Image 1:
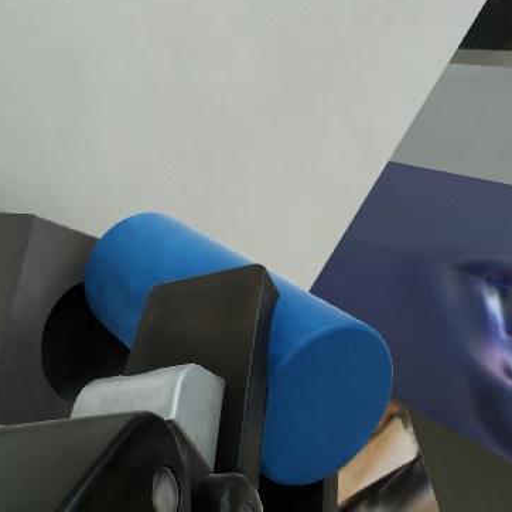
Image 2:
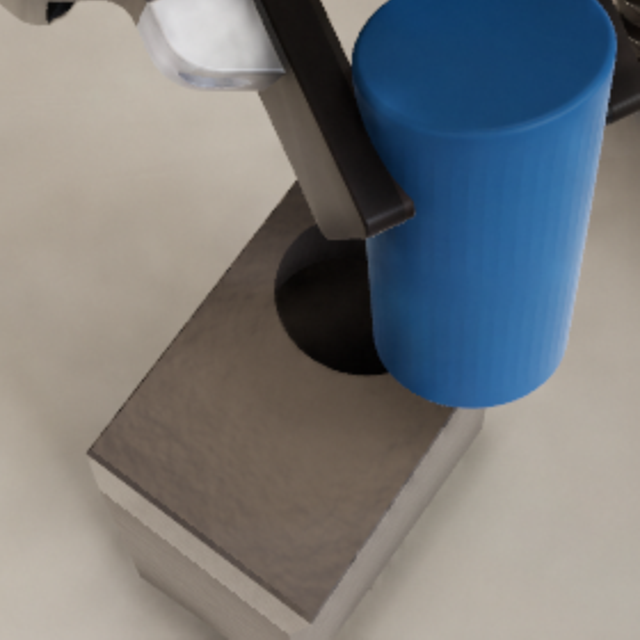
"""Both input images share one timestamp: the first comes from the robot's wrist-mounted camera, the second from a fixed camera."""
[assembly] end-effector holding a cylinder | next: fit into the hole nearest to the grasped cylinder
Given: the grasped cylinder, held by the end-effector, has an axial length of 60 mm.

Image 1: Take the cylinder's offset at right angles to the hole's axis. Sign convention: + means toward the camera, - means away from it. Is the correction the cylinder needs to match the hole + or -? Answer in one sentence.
The correction is +.
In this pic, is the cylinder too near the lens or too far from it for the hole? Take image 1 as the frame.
Too far
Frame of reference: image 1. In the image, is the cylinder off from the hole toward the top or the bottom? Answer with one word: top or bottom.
top
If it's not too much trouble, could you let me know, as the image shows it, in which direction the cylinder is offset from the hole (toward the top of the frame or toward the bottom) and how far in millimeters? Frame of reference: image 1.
Toward the top of the frame, 17.5 mm
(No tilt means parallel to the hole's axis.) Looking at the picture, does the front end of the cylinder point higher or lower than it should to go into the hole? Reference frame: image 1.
higher
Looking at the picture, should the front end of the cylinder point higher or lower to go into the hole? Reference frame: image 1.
lower
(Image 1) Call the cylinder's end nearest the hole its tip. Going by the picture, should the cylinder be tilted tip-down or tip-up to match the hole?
tip-down
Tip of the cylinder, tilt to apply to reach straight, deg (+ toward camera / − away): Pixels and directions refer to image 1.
8°
